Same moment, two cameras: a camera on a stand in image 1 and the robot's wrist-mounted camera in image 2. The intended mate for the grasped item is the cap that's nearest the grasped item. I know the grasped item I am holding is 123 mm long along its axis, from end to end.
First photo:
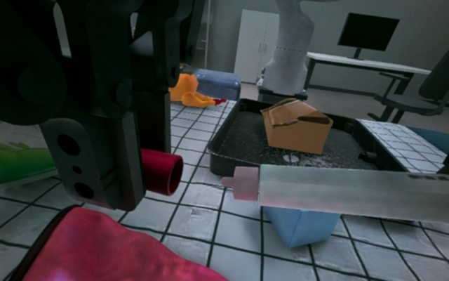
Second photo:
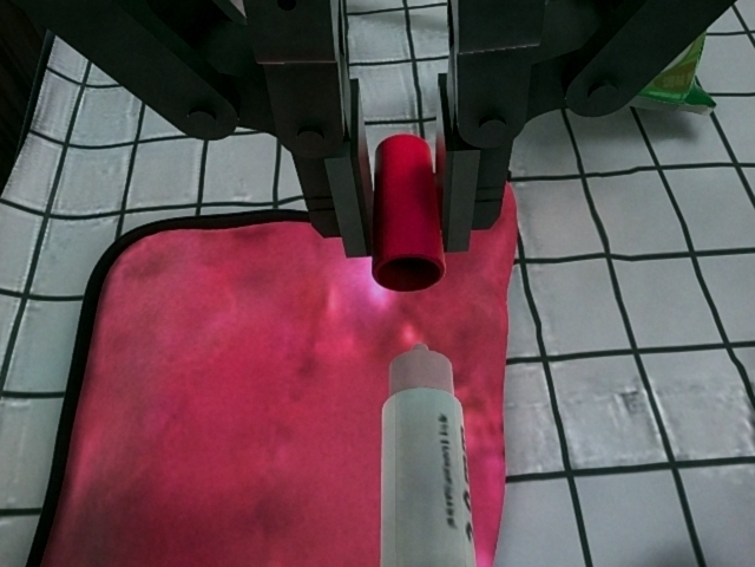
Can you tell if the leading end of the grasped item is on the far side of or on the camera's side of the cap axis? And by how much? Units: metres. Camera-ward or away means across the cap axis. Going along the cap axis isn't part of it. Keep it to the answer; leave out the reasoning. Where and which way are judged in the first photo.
0.001 m to the far side
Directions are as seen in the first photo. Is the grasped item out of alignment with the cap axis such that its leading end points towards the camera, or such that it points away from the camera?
Away
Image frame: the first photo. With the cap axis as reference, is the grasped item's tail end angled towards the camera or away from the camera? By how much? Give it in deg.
8 degrees towards
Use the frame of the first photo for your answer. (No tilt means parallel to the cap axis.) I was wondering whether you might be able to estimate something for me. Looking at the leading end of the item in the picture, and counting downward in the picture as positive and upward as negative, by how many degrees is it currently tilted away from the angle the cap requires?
+8°
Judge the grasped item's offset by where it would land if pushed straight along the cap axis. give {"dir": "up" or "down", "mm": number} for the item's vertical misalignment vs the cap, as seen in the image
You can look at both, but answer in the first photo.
{"dir": "up", "mm": 2}
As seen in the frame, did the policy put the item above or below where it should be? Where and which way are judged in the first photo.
Above
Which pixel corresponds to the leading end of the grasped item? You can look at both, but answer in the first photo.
(220, 181)
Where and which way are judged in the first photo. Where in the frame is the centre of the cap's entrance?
(176, 175)
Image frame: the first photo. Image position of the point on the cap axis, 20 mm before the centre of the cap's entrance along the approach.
(225, 187)
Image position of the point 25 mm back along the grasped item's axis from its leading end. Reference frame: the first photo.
(286, 186)
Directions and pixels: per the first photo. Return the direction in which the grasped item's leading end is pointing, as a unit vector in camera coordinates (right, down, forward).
[-0.98, -0.03, 0.22]
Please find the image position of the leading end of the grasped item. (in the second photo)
(419, 344)
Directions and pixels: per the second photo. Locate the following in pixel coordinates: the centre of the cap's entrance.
(408, 274)
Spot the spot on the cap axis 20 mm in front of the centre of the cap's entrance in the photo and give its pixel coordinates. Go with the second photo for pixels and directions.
(412, 356)
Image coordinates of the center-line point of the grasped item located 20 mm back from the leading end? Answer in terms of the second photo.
(422, 430)
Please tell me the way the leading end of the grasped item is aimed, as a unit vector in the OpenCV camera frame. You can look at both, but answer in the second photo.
[0.01, -0.73, 0.68]
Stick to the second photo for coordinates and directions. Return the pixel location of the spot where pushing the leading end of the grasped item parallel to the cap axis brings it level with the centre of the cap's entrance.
(415, 271)
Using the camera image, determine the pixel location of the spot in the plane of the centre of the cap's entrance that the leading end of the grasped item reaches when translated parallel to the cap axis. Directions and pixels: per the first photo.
(177, 171)
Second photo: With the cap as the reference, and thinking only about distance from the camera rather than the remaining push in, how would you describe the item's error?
Closer to the camera than the target
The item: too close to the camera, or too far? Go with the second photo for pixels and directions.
Too close
